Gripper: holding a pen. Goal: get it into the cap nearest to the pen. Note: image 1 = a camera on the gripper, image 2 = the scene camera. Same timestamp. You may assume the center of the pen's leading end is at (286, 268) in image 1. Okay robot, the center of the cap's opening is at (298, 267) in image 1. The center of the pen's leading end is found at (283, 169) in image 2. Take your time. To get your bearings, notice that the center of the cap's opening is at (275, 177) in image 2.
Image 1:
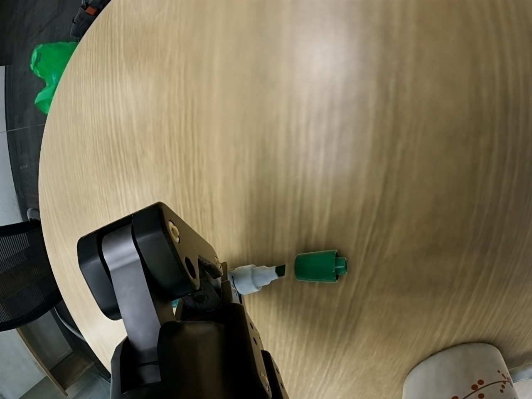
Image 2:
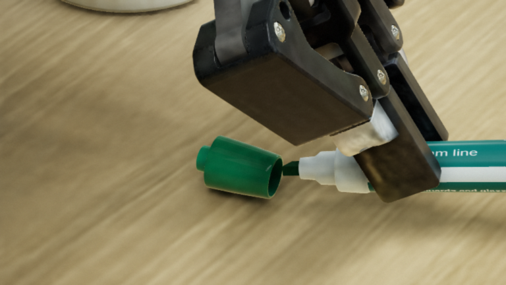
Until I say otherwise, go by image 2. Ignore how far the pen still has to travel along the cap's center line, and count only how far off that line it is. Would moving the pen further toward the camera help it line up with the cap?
No

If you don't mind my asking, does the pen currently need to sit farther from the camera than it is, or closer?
farther

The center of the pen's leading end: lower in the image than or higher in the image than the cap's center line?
higher

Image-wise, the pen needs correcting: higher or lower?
Lower

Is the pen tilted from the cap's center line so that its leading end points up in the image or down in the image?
down

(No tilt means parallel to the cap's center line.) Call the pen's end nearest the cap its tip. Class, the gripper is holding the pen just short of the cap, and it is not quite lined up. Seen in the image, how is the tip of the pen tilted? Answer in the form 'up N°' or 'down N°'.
down 14.7°
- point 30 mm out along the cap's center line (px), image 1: (252, 267)
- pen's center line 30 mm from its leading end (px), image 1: (239, 280)
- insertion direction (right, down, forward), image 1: [0.91, -0.10, -0.40]
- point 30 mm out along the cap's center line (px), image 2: (357, 198)
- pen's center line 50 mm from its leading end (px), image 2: (429, 168)
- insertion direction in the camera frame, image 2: [-0.93, -0.24, 0.29]
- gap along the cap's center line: 4.3 mm
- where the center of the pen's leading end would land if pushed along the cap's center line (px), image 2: (271, 166)
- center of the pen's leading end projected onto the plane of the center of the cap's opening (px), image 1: (293, 268)
